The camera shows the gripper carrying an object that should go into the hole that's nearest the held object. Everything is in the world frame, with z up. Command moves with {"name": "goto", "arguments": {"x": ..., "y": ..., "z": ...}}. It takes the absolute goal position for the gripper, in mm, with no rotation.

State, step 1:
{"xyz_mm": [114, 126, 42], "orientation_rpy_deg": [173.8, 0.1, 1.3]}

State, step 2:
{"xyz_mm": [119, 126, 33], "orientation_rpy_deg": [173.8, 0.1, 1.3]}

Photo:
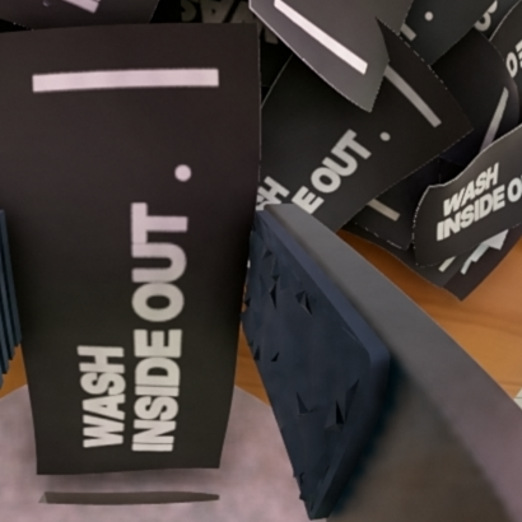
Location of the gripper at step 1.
[114, 126, 42]
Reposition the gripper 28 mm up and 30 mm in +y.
{"name": "goto", "arguments": {"x": 119, "y": 156, "z": 61}}
